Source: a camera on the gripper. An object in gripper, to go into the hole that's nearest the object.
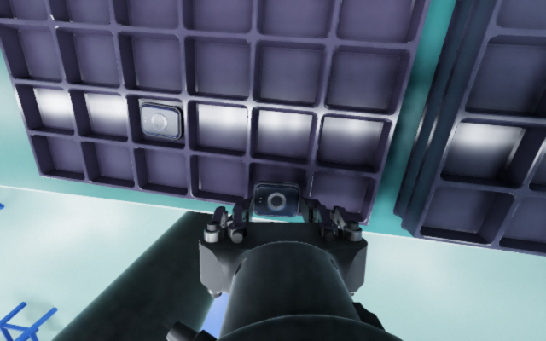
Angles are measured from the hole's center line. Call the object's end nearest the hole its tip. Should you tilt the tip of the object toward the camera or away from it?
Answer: toward
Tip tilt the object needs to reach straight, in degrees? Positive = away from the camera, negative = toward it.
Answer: -9°
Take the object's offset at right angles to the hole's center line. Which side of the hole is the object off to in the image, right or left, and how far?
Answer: Right, 2.8 mm
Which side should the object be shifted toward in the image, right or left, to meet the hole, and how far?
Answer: Left, 2.8 mm
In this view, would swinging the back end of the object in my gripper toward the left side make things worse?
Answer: No
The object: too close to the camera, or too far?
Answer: Too far
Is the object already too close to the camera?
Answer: No
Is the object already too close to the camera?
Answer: No
